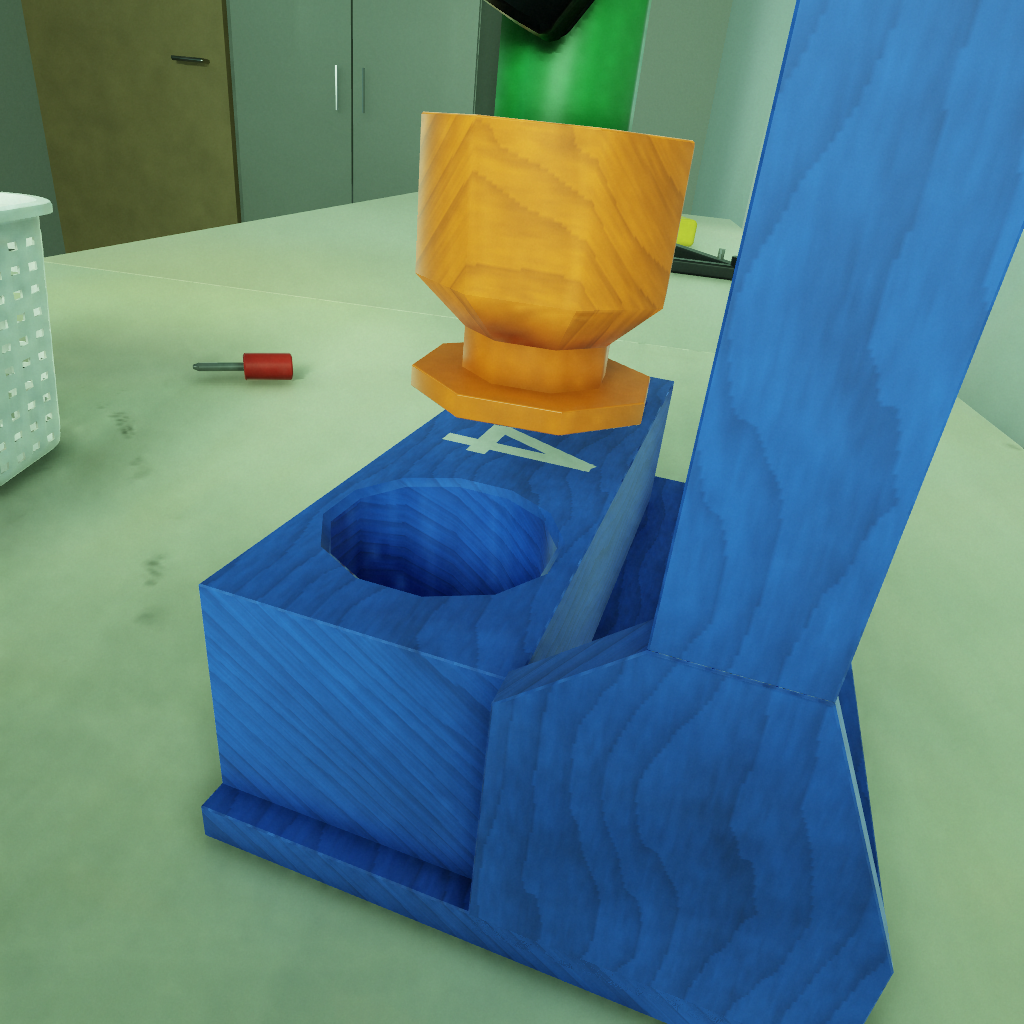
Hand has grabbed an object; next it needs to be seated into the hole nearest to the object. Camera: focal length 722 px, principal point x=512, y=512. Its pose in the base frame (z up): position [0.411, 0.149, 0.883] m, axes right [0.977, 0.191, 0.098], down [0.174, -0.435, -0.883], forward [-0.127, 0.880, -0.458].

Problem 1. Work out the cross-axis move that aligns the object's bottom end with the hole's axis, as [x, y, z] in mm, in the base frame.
[-14.3, -1.8, 0.0]
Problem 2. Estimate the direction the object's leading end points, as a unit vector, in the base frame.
[0.00, -0.01, -1.00]
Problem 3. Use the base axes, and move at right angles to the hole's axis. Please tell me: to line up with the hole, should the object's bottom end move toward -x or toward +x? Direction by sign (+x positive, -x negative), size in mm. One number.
-14.3
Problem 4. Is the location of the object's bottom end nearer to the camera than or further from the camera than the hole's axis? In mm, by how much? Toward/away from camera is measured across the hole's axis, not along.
nearer, 0.9 mm
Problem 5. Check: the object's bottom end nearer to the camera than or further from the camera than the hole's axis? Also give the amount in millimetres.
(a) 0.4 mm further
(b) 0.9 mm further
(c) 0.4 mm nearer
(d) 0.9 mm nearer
d
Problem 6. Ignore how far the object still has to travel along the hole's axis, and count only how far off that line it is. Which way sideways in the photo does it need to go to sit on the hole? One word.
left
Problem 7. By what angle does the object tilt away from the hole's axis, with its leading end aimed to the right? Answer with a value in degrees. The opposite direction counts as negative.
0
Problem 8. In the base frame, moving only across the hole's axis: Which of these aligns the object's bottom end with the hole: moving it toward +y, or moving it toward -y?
-y
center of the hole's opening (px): x=443, y=528
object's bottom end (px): x=532, y=391
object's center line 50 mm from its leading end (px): x=570, y=67
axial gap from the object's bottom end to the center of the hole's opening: 30.0 mm
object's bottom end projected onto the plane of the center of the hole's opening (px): x=515, y=537
